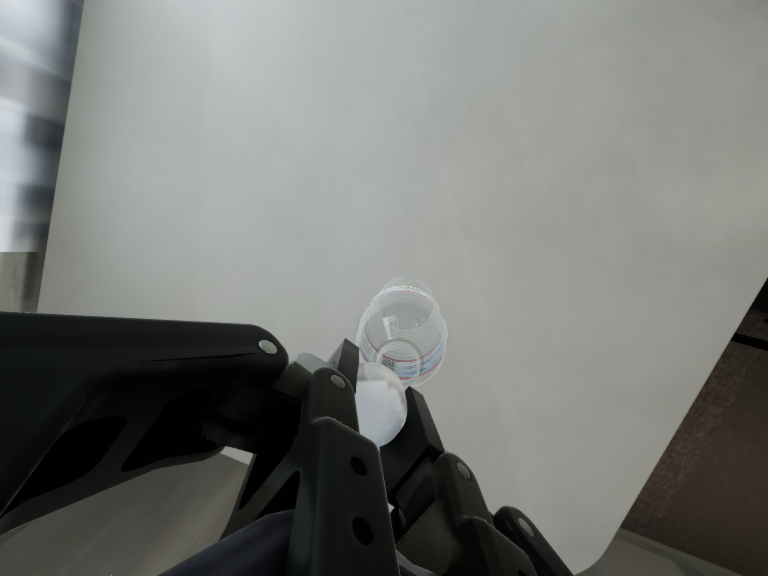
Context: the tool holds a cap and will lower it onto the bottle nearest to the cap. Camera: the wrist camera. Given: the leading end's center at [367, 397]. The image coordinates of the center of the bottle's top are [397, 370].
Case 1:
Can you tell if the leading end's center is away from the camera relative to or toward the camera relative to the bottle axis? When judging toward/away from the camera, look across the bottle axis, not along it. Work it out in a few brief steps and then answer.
Leading end at [367, 397], bottle at [397, 370]
Gap along the axis ≈ 37.1 mm
Pushed straight on, it lands at [379, 359]
Its miss has a component of 6.5 px toward the camera
Scale that way ≈ 1.87 px/mm
Offset = 6.5 / 1.87 = 3.5 mm
Answer: Toward
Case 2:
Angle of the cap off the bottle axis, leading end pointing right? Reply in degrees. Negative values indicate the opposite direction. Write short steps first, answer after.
Leading end at [367, 397]
10 mm back along its center line: [367, 412]
If it were straight, that would be at [362, 412]
The difference has a component of 4.5 px right
At about 2.89 px/mm, that's 4.5 / 2.89 = 1.6 mm
Its tail end leans asin(1.6 / 10) = 9° that way, so its leading end points left
Answer: -9
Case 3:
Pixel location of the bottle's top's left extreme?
[375, 365]
